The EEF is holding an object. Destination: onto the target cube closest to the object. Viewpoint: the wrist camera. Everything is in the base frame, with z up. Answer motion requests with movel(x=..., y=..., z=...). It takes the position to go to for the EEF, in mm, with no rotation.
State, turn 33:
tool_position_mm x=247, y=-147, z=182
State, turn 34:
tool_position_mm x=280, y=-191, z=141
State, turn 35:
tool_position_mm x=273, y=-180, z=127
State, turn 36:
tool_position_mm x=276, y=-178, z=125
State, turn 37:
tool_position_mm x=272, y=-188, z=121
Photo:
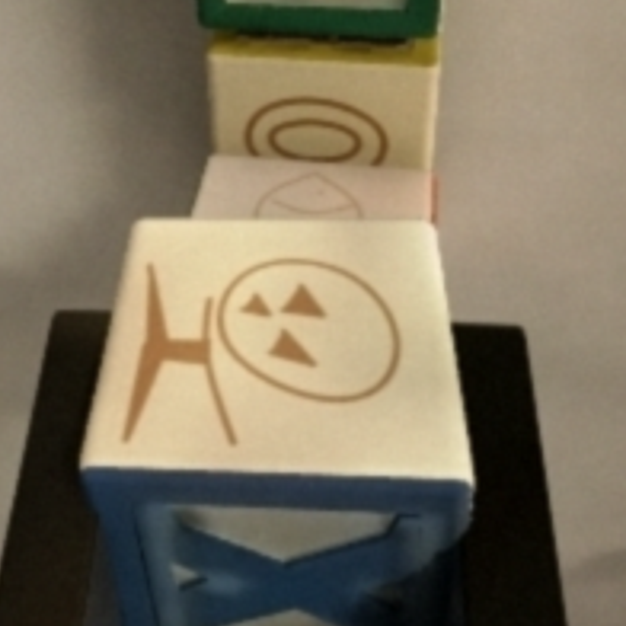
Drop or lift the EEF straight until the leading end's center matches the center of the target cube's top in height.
movel(x=272, y=-188, z=88)
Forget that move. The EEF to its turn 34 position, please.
movel(x=280, y=-191, z=141)
